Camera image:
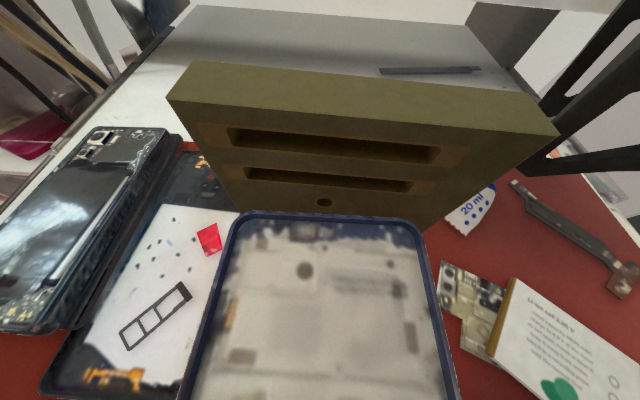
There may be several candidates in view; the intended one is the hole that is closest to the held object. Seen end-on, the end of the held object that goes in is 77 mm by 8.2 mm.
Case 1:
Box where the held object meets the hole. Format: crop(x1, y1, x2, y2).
crop(160, 100, 460, 400)
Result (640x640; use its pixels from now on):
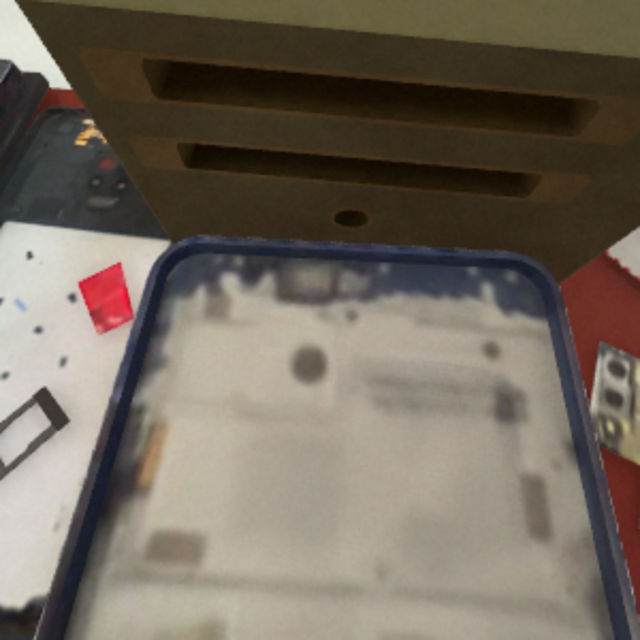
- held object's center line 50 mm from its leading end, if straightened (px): [338, 568]

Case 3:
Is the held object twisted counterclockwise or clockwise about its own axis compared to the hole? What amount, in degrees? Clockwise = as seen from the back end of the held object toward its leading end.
counterclockwise, 3 degrees

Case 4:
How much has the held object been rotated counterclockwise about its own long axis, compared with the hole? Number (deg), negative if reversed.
+3
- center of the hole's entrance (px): [359, 171]
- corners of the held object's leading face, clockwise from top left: [179, 230], [535, 249], [519, 267], [191, 249]

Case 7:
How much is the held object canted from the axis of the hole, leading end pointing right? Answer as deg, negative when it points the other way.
-1
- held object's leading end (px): [355, 249]
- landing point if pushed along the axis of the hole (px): [359, 177]

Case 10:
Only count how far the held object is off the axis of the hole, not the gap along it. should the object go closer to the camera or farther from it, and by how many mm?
closer to the camera, 2.3 mm

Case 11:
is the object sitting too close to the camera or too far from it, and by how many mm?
too far from the camera, 2.3 mm
